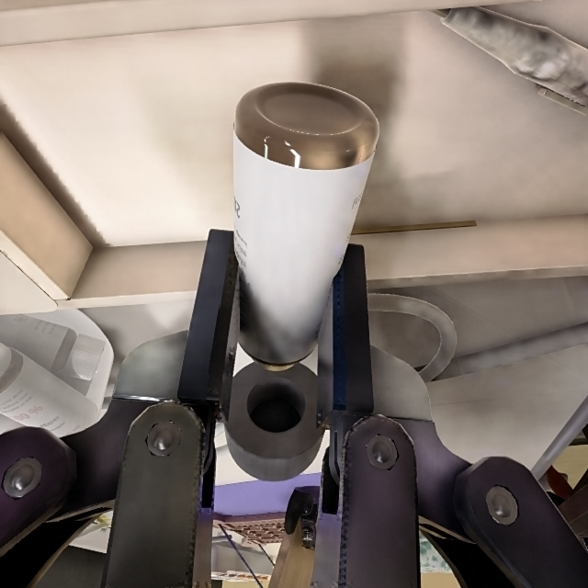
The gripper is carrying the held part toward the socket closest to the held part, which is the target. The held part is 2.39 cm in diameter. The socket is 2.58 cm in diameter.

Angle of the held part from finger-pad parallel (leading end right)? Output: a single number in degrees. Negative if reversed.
-1

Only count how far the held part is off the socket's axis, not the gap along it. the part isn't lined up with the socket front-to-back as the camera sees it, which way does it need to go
back, away from the camera

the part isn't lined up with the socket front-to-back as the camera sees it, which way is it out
forward, toward the camera

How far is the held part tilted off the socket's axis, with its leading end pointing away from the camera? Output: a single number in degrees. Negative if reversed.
+1

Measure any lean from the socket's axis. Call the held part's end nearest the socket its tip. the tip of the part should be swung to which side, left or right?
right

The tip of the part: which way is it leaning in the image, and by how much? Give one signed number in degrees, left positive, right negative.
3°

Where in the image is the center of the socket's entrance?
(276, 403)

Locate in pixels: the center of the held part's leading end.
(275, 347)

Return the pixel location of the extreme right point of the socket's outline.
(305, 404)

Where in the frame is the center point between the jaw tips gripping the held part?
(285, 261)

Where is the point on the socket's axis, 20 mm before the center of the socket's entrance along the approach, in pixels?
(277, 381)

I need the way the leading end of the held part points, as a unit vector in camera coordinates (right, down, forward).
[-0.11, 0.65, 0.75]

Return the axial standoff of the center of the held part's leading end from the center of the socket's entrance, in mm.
61.7

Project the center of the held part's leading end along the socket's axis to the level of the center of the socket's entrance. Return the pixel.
(271, 428)
